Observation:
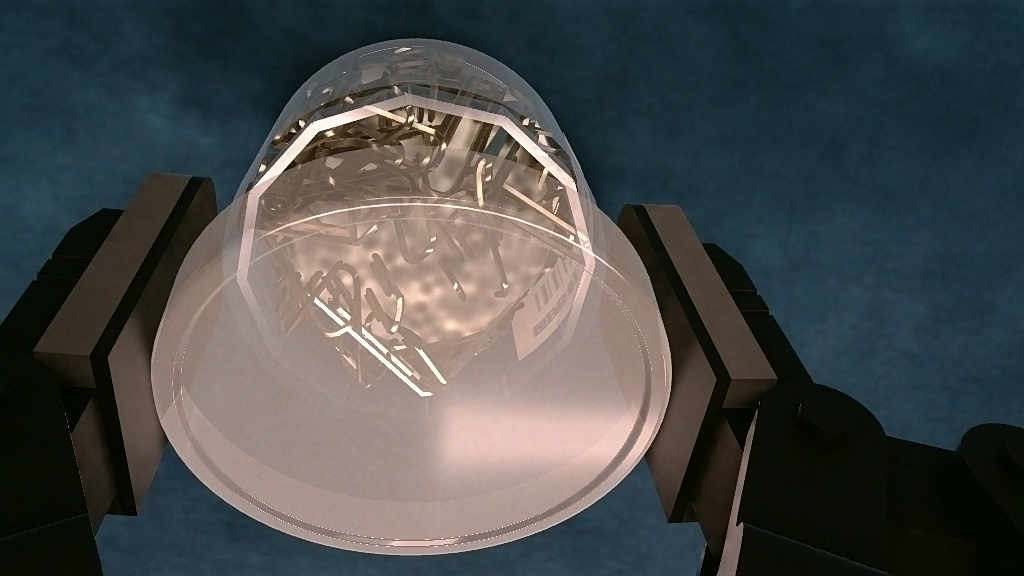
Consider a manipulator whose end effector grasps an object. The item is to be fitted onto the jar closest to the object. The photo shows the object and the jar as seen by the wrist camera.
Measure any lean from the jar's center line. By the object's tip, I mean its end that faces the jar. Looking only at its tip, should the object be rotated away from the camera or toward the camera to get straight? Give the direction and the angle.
Away from the camera, 14°
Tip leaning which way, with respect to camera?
Toward the camera.
